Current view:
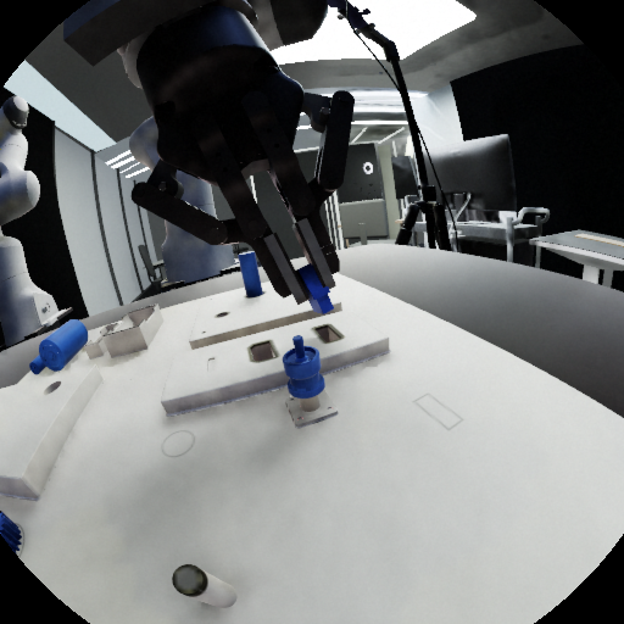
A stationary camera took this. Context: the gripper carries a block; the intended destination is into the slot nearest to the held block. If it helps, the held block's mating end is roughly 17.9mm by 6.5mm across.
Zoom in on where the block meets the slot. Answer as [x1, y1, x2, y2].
[250, 240, 390, 380]
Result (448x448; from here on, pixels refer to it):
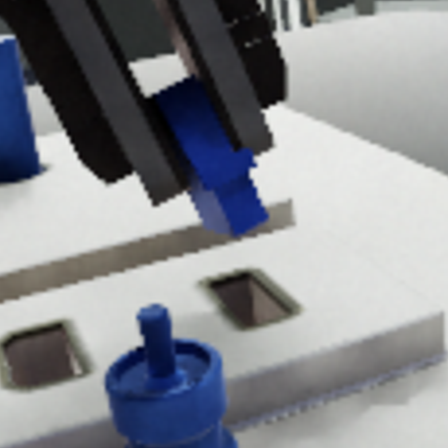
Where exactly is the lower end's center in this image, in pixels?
(236, 224)
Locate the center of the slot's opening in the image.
(247, 296)
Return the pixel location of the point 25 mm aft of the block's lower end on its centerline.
(171, 89)
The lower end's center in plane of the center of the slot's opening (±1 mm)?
no
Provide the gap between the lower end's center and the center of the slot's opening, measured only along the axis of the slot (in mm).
13.3 mm
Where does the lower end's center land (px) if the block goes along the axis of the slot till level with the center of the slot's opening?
(246, 296)
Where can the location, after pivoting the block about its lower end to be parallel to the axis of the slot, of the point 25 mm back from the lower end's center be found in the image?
(215, 78)
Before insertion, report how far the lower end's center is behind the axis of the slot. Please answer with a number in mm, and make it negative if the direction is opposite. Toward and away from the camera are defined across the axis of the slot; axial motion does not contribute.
0.3
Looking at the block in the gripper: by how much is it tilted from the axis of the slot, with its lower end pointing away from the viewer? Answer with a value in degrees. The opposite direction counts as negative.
-9
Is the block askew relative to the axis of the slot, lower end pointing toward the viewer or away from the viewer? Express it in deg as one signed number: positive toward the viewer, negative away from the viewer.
9
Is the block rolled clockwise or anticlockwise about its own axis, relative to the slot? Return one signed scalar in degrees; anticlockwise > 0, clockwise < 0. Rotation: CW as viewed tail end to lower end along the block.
2
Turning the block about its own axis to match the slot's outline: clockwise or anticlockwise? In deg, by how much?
clockwise, 2°
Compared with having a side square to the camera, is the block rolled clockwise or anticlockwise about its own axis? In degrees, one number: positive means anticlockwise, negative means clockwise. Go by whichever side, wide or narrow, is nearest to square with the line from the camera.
14
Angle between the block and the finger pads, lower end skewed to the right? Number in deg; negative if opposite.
0
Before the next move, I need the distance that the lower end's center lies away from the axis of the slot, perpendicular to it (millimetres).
0.3 mm
